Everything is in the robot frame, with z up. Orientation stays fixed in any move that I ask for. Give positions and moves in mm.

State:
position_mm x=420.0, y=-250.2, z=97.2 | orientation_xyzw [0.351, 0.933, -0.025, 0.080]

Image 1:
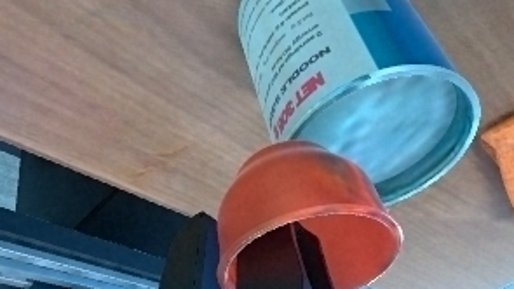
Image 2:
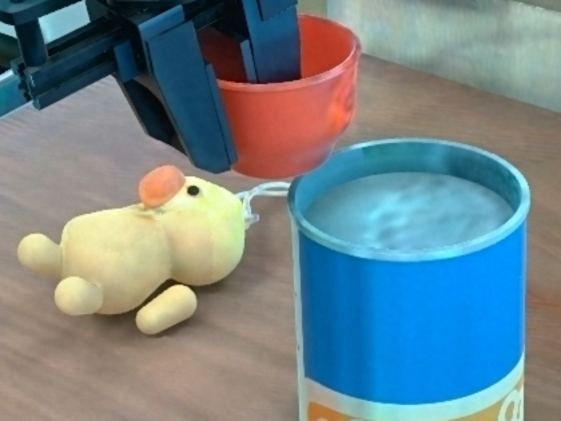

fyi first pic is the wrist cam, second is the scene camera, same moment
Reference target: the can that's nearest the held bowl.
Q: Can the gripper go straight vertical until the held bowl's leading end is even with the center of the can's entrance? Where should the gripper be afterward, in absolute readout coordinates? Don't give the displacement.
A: x=420.0, y=-250.2, z=88.2
